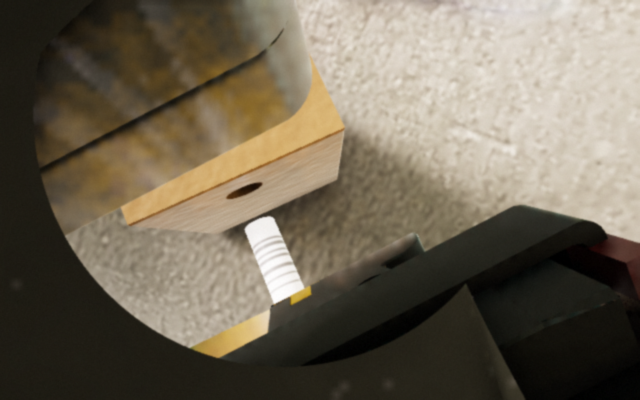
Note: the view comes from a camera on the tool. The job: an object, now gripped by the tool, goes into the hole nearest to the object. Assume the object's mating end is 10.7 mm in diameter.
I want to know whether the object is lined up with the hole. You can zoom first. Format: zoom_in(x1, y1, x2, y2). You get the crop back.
zoom_in(180, 150, 340, 310)
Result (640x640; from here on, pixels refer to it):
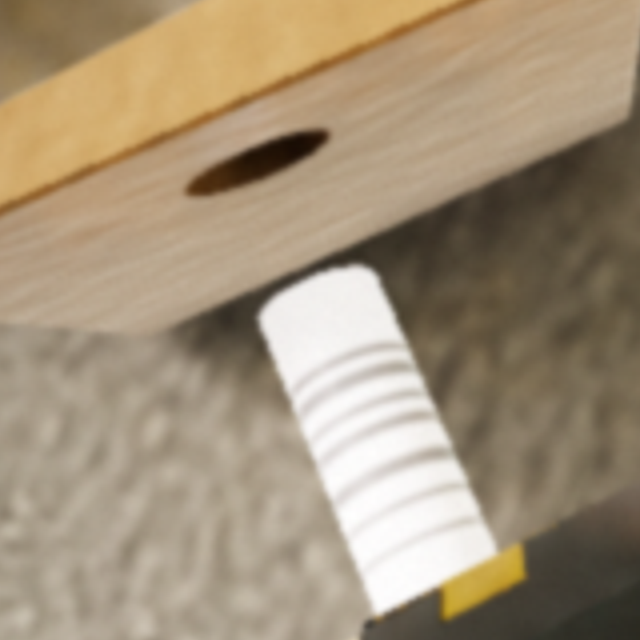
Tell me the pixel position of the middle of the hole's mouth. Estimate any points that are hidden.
(258,163)
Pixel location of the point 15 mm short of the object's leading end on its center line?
(382,452)
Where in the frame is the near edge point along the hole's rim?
(251,147)
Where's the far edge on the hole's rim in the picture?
(265,178)
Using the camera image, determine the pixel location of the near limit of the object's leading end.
(309,277)
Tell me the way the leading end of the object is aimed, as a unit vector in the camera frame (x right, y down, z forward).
[-0.42, -0.84, 0.35]
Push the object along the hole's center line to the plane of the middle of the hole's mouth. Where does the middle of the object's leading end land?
(260,165)
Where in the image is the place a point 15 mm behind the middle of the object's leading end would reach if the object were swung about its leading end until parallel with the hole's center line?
(387,457)
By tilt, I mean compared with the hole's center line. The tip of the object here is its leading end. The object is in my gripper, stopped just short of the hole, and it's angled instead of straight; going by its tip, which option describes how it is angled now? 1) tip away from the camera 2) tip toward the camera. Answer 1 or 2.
1
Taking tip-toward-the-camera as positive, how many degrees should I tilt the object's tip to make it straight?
14 degrees
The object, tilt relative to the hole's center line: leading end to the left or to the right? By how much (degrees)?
1° right
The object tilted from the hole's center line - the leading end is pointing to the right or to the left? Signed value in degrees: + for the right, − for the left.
1
